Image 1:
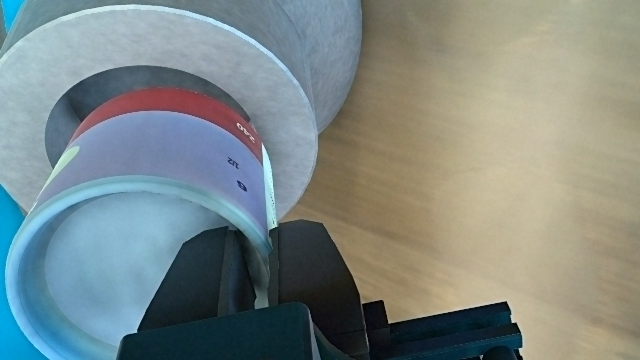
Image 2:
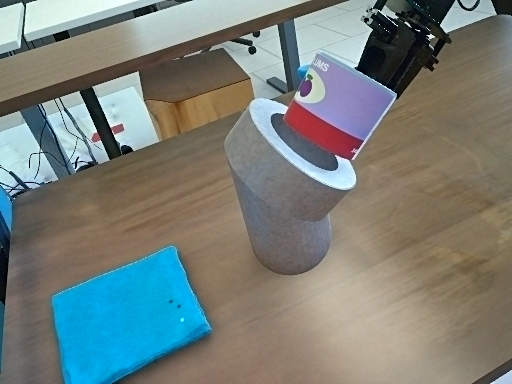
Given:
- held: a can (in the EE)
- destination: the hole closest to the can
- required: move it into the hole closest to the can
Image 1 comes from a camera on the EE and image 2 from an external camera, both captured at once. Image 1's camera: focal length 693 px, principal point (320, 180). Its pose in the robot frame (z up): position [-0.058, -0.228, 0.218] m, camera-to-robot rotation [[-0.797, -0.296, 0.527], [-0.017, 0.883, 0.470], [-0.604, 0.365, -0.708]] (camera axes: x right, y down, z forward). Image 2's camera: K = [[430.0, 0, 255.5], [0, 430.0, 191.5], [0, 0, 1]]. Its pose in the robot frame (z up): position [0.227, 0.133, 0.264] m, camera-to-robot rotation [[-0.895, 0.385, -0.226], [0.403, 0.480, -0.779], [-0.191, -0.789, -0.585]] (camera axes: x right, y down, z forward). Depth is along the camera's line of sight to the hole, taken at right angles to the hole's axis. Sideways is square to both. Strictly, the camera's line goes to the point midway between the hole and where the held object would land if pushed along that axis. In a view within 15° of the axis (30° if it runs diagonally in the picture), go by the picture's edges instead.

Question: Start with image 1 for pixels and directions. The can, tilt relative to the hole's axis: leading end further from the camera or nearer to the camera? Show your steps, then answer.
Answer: If it were straight, the can would be seen about 44° from end-on
It's seen about 31° from end-on
Its tail end leans 44 - 31 = 13° nearer to the camera, so its leading end points further from the camera
Final answer: further
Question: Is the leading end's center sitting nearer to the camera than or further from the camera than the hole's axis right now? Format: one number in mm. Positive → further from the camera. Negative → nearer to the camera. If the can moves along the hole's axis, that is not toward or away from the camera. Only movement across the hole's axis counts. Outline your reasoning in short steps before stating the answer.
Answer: Image 1: leading end at (170, 180), hole at (154, 152)
Image 2: leading end at (318, 138), hole at (305, 141)
Let g be the gap along the axis, d the offset away from image 1's camera, and s the offset to the right in image 1
s ≈ 5.8 mm
In image 1 it looks 7.9 mm out along the axis: 0.66 g + 0.75 d - 0.01 s = 7.9
In image 2 it looks 7.8 mm out along the axis: 0.95 g - 0.28 d + 0.16 s = 7.8
Solving: g = 8.2 mm, d = 3.4 mm
Final answer: 3.4
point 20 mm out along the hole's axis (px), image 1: (149, 197)
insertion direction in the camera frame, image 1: [-0.09, -0.69, 0.72]
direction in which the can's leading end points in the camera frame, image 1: [-0.08, -0.51, 0.86]
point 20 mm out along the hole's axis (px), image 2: (321, 121)
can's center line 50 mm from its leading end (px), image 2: (353, 79)
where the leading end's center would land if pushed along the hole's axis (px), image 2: (311, 146)
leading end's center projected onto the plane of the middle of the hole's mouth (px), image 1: (172, 162)
